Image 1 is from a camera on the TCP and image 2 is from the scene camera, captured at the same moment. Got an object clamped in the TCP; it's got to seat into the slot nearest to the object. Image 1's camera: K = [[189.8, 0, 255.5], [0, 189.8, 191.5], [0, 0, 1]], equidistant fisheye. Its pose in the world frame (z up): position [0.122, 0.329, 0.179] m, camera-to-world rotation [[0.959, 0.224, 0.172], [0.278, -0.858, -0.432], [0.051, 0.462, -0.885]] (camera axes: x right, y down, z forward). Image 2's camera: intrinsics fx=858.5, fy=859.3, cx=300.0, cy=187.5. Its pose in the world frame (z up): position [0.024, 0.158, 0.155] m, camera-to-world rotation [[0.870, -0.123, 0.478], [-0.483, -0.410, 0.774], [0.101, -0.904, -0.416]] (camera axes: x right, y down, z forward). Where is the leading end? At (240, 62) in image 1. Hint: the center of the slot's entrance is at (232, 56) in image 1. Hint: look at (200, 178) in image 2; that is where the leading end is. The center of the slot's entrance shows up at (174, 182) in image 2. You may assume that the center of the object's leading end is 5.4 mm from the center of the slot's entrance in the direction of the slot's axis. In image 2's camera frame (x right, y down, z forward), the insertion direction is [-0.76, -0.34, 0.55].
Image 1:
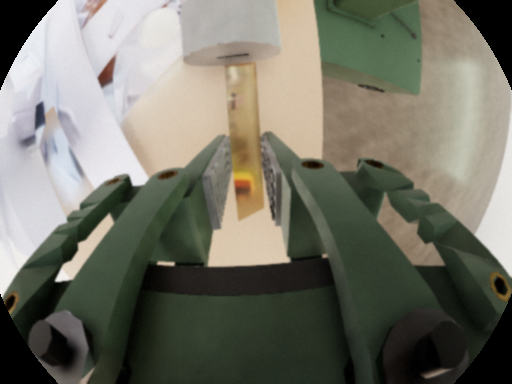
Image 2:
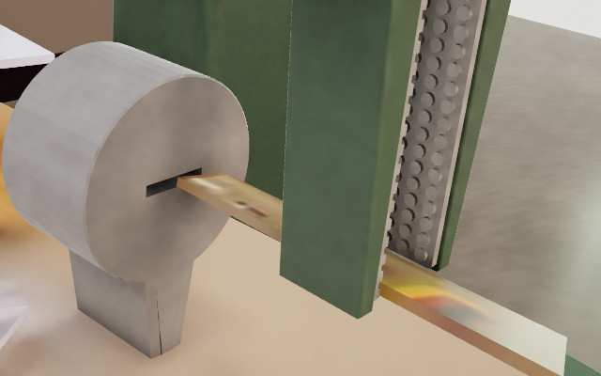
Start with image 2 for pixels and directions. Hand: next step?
Twist the object 12.5° anticlockwise, as seen from its rear end. Shift the object 3.9 mm toward the bottom of the picture and 2.6 mm toward the viewer. Then push it straight in.

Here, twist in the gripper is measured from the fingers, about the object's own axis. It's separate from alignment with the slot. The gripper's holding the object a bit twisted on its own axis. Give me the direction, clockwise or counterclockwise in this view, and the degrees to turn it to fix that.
Counterclockwise, 13.3°
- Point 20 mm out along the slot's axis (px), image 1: (235, 86)
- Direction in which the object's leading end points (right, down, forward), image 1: [-0.06, -0.88, -0.47]
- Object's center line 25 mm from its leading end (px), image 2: (267, 212)
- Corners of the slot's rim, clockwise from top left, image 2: (146, 186), (201, 167), (201, 178), (145, 197)
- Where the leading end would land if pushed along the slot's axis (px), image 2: (186, 172)
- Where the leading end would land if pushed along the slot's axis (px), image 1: (239, 54)
